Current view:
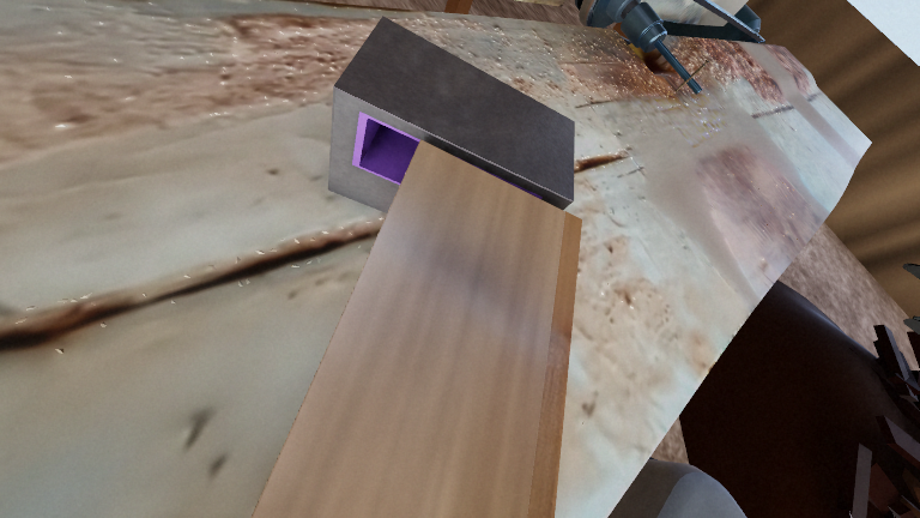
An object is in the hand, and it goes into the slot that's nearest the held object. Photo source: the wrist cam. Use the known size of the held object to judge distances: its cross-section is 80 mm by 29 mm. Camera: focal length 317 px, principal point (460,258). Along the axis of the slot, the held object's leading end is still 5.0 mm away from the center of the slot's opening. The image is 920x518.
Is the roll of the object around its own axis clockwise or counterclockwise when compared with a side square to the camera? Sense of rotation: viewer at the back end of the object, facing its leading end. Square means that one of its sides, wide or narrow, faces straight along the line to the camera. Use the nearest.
clockwise
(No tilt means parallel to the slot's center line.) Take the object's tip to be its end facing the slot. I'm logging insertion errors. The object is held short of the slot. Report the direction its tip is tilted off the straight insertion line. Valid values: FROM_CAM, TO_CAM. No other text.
TO_CAM
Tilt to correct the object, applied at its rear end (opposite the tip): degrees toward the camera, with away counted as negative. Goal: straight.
3.7°
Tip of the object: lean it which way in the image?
Left
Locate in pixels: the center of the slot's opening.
(445,180)
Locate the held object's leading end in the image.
(491,199)
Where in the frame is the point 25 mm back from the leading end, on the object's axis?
(479,243)
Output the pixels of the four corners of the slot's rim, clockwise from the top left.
(367,117), (535,196), (504,227), (359,165)
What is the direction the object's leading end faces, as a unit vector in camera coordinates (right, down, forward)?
[0.25, -0.85, 0.46]
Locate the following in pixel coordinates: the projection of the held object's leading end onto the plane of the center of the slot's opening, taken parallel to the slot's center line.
(493,191)
